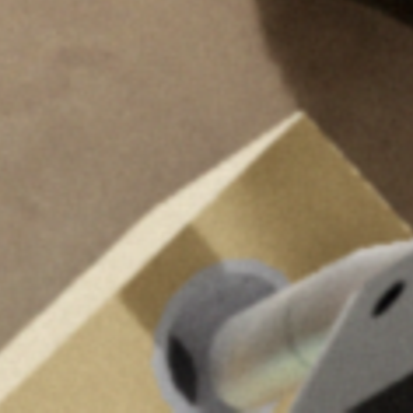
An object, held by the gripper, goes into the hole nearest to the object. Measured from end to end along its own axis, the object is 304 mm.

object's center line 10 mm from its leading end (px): (289, 339)
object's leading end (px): (251, 359)
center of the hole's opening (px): (232, 342)
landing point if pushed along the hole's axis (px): (241, 365)
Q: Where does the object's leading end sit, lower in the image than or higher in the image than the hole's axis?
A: lower
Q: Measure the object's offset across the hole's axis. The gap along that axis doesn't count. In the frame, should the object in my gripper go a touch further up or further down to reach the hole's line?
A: up
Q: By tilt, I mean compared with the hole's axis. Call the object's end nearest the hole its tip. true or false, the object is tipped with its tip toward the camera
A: true
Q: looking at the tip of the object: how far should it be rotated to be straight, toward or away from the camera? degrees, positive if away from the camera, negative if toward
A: +7°
